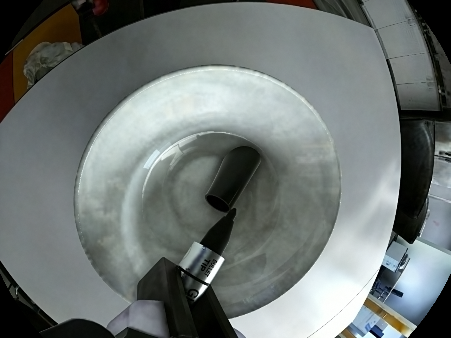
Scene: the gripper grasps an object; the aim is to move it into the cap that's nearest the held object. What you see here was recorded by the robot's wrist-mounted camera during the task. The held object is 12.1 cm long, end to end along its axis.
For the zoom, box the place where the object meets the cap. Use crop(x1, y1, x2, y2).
crop(180, 160, 280, 260)
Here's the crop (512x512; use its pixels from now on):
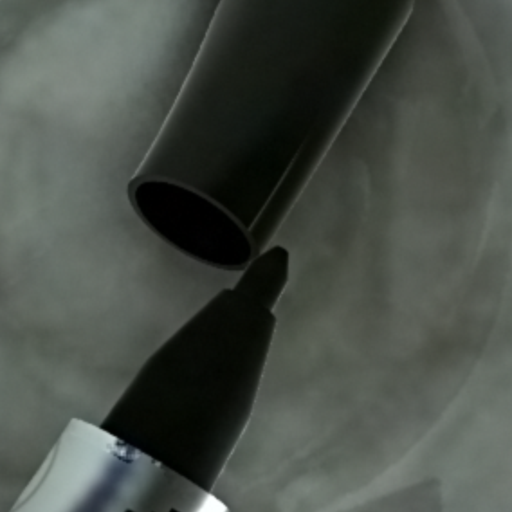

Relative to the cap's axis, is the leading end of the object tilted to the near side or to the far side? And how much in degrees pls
4 deg to the near side

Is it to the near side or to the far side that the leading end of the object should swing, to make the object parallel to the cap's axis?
far side

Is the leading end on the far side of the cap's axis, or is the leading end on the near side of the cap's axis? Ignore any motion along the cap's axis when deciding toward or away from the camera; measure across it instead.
near side

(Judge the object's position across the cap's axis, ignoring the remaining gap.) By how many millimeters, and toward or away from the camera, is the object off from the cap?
8 mm toward the camera.

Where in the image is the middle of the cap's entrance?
(191, 224)

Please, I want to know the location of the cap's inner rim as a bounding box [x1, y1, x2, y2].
[135, 181, 250, 265]

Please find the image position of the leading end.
(283, 248)

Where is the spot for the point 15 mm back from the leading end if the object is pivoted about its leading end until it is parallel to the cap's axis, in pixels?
(205, 382)

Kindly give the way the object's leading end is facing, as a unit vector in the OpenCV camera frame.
[0.49, -0.70, 0.53]

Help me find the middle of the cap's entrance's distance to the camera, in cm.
9.0 cm

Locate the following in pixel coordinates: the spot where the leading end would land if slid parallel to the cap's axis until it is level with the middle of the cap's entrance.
(287, 240)

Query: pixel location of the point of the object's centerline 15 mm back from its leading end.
(202, 383)
